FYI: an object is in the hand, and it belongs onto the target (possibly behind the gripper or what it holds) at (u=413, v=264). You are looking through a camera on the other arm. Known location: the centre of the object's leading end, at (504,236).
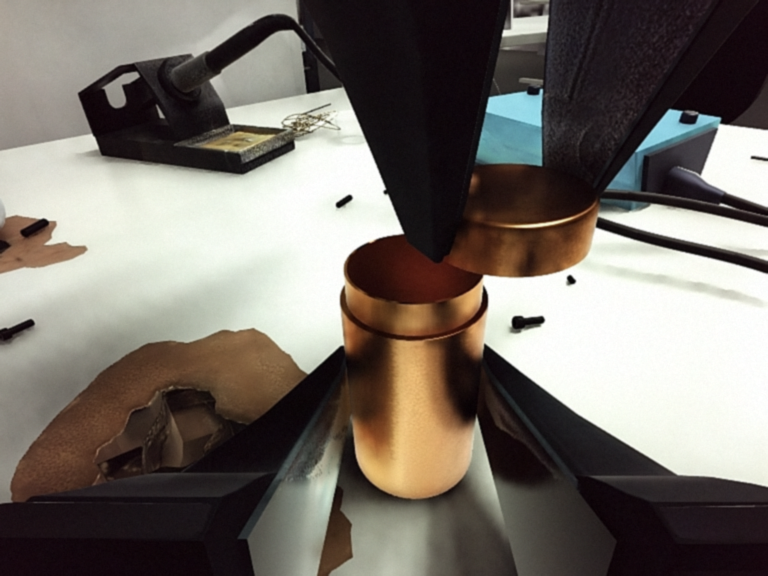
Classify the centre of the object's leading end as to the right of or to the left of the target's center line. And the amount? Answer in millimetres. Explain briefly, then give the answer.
Leading end at (504,236), target at (413,264)
Gap along the axis ≈ 6.1 mm
Pushed straight on, it lands at (501,261)
Its miss has a component of 88.2 px to the right
Scale that way ≈ 4.67 px/mm
Offset = 88.2 / 4.67 = 18.9 mm
Answer: 18.9 mm right
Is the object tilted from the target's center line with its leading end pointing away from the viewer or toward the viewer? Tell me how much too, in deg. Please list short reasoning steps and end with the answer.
If it were straight, the object would be seen about 64° from end-on
It's seen about 63° from end-on
Its top leans 64 - 63 = 1° toward the viewer, so its leading end points away from the viewer
Answer: 1° away
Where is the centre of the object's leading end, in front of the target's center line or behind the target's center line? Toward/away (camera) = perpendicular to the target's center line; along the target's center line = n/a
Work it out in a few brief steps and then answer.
Leading end at (504,236), target at (413,264)
Gap along the axis ≈ 6.1 mm
Pushed straight on, it lands at (501,261)
Its miss has a component of 7.4 px away from the viewer
Scale that way ≈ 2.28 px/mm
Offset = 7.4 / 2.28 = 3.2 mm
Answer: behind
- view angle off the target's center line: 60°
